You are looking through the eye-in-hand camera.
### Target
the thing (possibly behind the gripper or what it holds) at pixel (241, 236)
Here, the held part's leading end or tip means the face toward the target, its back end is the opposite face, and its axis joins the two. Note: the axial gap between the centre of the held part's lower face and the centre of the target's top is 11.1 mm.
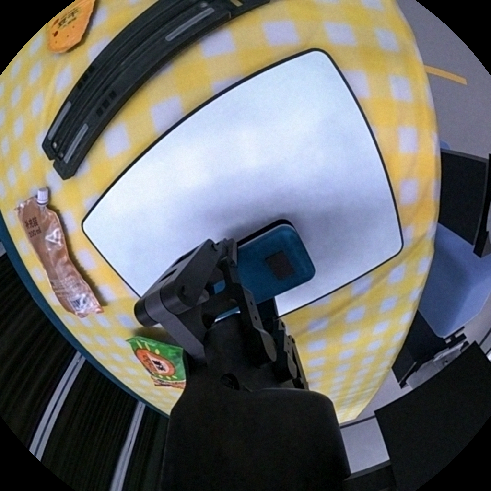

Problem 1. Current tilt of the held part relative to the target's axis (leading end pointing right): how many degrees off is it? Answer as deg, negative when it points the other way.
0.8

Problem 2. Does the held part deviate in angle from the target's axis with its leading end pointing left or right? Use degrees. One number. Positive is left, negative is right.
-0.8

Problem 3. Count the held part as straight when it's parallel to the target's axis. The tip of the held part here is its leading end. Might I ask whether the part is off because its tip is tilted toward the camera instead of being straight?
Yes

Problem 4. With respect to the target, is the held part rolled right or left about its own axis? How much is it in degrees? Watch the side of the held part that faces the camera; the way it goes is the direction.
0.4° right

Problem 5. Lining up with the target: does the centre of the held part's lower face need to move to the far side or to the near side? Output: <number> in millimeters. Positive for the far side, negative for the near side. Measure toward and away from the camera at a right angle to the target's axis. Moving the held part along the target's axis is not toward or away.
-27

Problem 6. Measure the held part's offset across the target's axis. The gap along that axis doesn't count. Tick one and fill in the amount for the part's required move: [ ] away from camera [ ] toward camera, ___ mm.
Toward camera, 27 mm

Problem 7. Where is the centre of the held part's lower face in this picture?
[245, 267]

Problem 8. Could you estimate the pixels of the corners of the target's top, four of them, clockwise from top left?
[77, 225], [322, 43], [405, 250], [197, 348]

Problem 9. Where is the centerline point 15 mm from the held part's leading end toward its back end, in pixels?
[245, 277]

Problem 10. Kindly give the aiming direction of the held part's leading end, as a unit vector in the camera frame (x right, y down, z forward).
[0.03, -0.49, 0.87]

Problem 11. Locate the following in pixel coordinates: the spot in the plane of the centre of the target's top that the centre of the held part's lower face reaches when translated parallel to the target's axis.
[245, 261]

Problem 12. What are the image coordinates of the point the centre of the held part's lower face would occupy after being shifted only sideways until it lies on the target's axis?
[241, 241]
